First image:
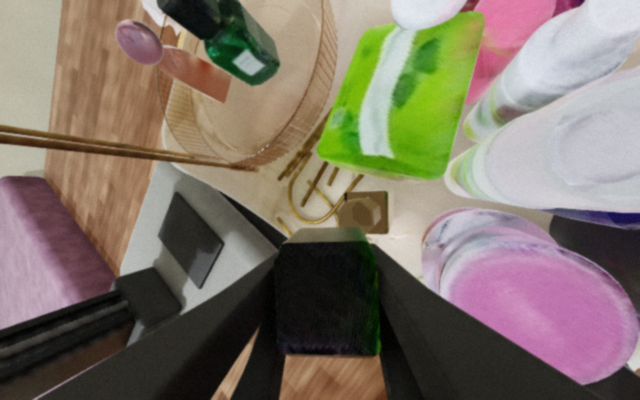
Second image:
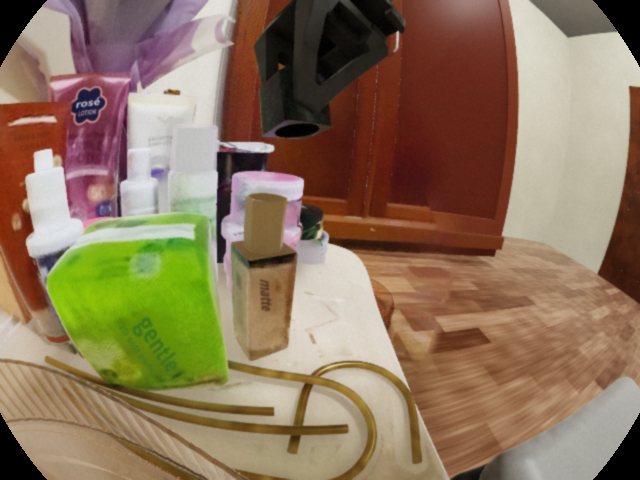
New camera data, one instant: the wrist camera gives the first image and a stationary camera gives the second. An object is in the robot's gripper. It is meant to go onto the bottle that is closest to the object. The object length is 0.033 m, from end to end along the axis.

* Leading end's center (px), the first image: (330, 263)
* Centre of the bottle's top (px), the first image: (355, 218)
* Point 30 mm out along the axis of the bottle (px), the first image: (338, 227)
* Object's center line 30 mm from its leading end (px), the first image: (326, 298)
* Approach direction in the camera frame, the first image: [0.41, -0.06, 0.91]
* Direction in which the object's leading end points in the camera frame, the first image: [0.09, 0.00, 1.00]
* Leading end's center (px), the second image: (297, 131)
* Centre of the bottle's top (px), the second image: (266, 197)
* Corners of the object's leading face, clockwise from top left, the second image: (260, 136), (286, 119), (334, 126), (304, 139)
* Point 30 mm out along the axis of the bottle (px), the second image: (271, 143)
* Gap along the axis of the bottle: 38 mm
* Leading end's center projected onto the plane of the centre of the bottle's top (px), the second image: (289, 196)
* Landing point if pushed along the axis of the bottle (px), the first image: (353, 241)
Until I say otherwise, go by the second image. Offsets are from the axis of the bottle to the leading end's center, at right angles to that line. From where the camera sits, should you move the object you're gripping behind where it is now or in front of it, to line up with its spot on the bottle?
In front
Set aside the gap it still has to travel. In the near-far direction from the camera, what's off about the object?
It's too far from the camera.
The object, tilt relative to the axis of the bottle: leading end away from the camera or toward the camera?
Toward
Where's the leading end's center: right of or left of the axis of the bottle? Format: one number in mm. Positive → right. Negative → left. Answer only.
+13
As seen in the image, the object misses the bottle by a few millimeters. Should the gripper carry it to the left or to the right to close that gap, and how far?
To the left, 13 mm
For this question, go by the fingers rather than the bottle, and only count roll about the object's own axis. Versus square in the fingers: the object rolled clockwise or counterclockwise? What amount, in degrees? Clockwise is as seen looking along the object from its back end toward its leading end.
Clockwise, 1°
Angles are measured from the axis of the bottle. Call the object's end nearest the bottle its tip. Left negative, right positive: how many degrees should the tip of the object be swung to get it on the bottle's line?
-12°
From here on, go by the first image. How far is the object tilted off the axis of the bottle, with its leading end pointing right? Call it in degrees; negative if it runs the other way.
-19
